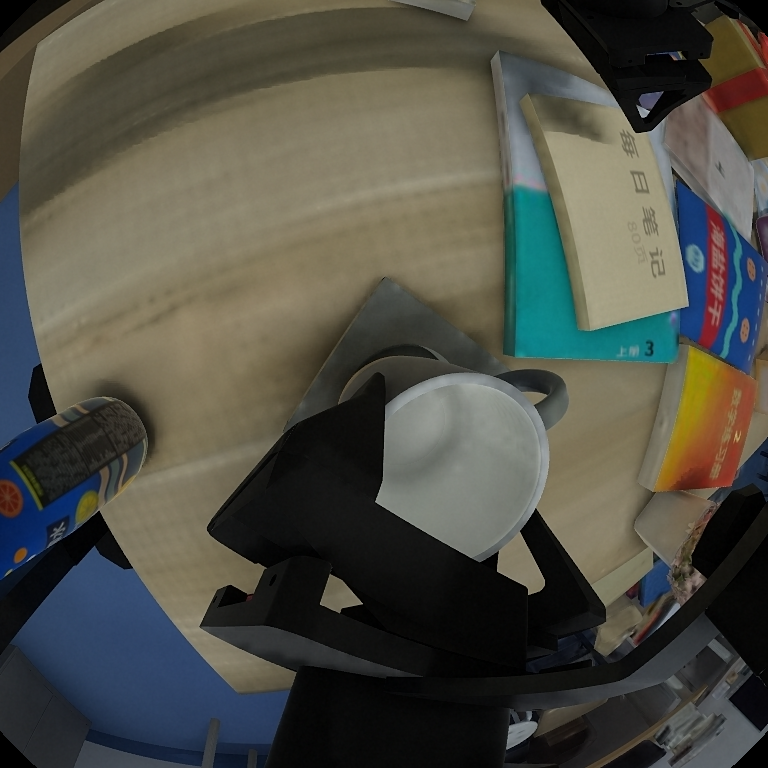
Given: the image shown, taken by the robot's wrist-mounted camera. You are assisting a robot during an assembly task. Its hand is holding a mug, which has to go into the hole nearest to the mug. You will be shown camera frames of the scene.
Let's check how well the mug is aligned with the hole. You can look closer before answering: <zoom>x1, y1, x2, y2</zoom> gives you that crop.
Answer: <zoom>290, 280, 540, 530</zoom>
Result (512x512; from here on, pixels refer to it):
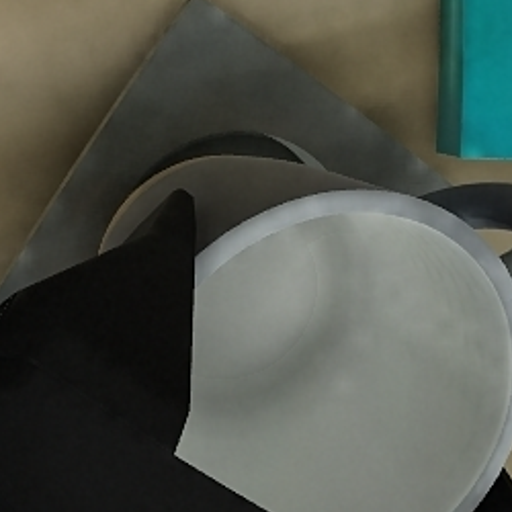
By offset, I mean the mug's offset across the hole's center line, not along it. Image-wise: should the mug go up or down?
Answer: Up
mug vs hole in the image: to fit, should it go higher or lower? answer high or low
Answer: high
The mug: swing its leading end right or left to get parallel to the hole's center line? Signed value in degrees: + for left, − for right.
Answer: -1
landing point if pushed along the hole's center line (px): [213, 272]
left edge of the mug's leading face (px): [92, 282]
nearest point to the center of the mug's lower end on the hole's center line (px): [239, 263]
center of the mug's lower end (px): [216, 277]
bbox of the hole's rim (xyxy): [108, 131, 353, 376]
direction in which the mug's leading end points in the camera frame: [-0.16, -0.16, 0.97]
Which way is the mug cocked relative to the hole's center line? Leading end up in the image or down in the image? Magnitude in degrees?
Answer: 1° down
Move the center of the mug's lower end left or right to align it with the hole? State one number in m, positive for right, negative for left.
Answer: +0.0069
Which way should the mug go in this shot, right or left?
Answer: It should go right.
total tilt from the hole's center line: 1°
